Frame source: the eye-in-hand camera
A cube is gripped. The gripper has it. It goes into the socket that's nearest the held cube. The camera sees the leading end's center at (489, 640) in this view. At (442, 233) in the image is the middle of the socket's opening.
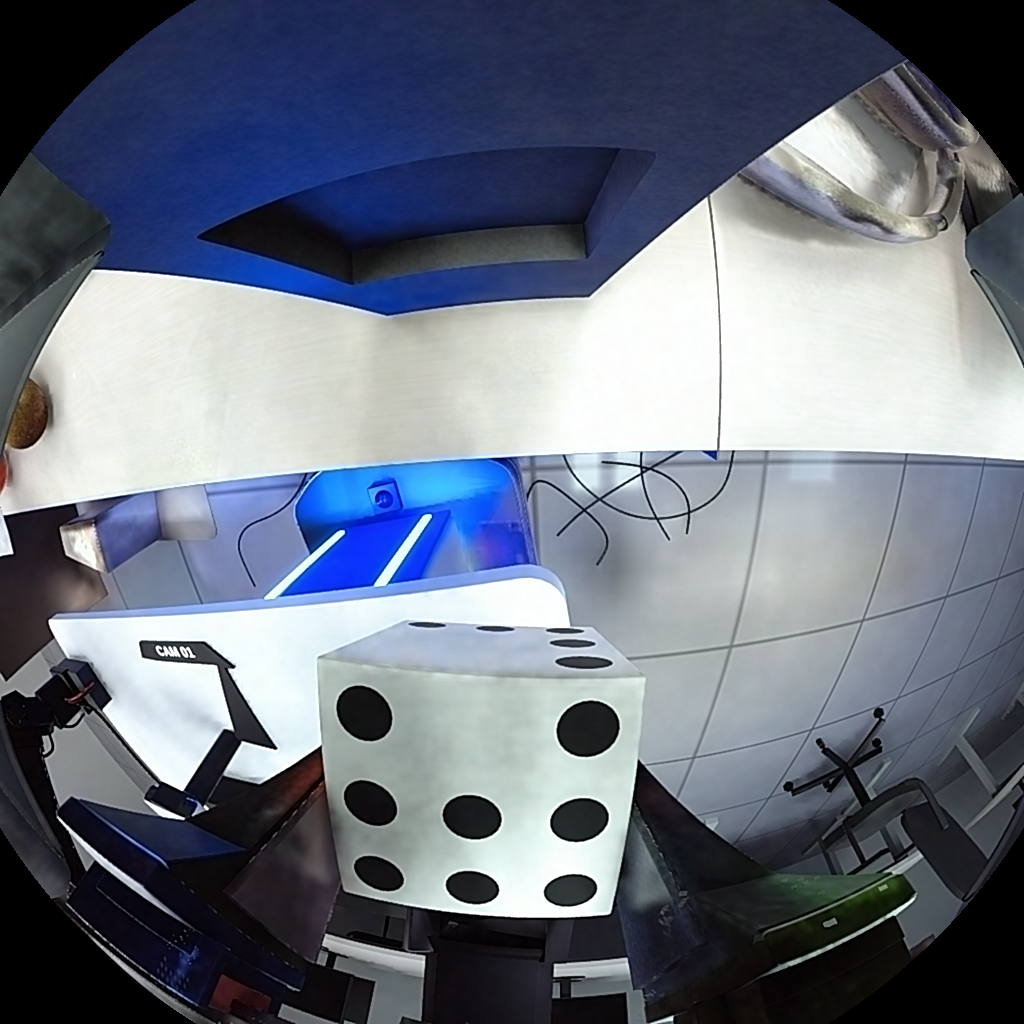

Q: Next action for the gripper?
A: Tilt the cube's tail end 9° to the right and 28° further from the camera, pivoting on its leading end. Shift the cube 4.4 mm further from the camera. Then push it straight in.
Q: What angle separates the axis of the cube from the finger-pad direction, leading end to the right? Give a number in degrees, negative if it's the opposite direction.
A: 0
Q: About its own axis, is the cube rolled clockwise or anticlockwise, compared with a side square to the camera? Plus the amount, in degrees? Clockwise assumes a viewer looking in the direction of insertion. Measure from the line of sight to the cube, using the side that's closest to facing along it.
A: Anticlockwise, 5°
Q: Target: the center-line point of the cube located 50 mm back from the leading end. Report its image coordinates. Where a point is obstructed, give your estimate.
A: (485, 820)
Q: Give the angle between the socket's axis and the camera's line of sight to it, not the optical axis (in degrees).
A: 72°
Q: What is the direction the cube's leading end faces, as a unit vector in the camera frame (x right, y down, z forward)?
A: [0.03, -0.99, 0.13]
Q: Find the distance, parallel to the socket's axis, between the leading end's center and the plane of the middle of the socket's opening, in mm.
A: 86.9 mm
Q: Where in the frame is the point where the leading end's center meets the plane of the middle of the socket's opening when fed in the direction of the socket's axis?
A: (447, 225)
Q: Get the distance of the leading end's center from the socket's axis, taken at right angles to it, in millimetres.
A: 4.5 mm
